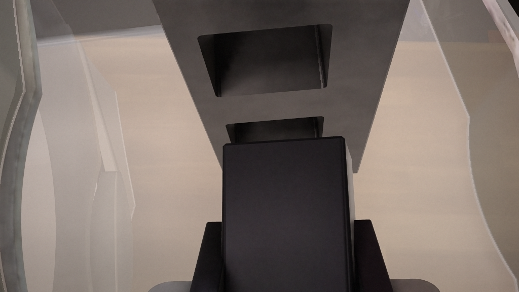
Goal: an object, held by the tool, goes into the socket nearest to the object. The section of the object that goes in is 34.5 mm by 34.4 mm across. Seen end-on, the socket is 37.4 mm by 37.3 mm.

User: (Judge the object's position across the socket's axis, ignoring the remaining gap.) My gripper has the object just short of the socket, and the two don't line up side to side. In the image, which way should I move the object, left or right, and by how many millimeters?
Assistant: Left, 4.9 mm

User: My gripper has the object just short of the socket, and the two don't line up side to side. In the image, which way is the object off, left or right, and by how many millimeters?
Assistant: Right, 4.9 mm

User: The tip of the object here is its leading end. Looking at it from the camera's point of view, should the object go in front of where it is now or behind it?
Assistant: front

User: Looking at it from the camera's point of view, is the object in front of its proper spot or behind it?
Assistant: behind

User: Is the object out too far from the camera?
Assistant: Yes

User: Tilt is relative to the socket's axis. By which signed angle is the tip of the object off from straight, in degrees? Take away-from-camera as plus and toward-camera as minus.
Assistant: -10°

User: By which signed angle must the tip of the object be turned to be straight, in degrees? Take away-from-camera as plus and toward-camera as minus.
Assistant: +10°

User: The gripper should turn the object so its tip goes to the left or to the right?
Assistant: So the tip goes to the left.
